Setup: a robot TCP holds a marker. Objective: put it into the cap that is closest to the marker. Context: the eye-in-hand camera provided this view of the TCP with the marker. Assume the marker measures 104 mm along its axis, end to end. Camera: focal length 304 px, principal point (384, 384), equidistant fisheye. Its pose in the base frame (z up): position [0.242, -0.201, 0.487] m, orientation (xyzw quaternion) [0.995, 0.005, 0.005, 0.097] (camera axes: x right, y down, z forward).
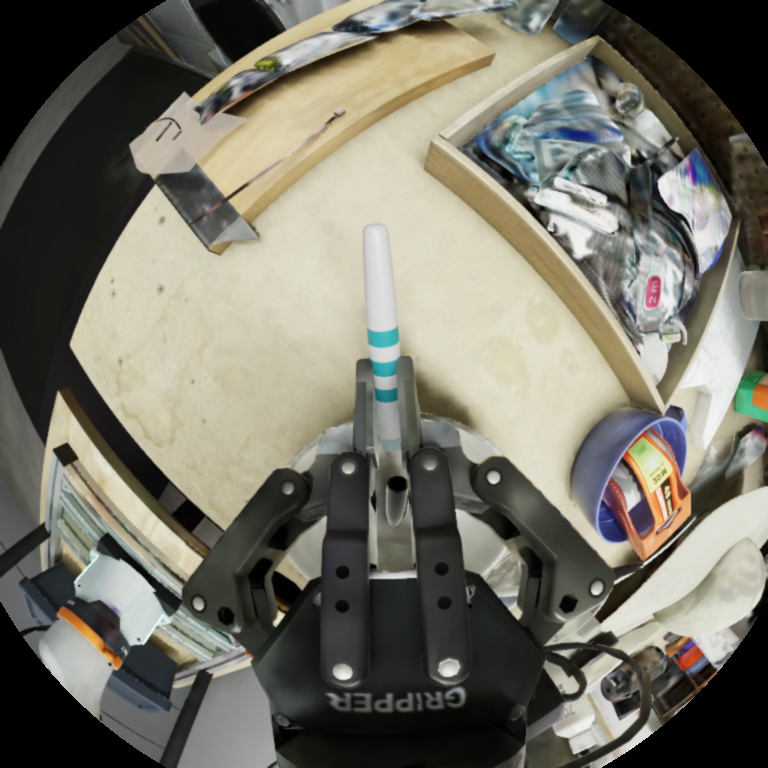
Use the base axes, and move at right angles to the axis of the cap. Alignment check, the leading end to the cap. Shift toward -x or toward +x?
+x
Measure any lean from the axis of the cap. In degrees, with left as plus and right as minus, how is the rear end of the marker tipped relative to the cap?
+4.8°
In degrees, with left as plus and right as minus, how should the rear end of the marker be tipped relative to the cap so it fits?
-4.8°
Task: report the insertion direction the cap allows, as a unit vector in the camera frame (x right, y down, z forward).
[-0.01, 0.80, 0.60]
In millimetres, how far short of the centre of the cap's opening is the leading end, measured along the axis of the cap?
30.4 mm
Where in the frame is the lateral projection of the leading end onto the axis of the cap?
(400, 449)
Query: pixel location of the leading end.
(391, 453)
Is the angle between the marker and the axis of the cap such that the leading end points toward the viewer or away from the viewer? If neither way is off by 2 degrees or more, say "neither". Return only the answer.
neither
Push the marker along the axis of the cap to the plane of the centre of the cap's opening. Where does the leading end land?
(390, 487)
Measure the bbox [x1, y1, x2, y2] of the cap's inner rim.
[388, 476, 407, 491]
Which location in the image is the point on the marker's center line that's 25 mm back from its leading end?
(389, 416)
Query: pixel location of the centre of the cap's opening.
(397, 483)
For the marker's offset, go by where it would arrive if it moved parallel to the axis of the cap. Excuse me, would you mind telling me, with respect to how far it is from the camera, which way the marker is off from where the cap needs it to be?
Too near the camera
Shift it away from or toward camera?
Away
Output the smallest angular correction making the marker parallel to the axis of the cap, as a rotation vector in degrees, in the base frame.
[0, 2, -4]
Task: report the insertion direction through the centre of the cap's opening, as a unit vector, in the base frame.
[0.00, -0.90, -0.44]
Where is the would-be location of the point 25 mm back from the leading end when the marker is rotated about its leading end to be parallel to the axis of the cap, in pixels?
(393, 416)
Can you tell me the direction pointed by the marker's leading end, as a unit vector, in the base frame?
[0.08, -0.90, -0.43]
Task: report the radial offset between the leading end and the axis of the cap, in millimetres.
5.3 mm
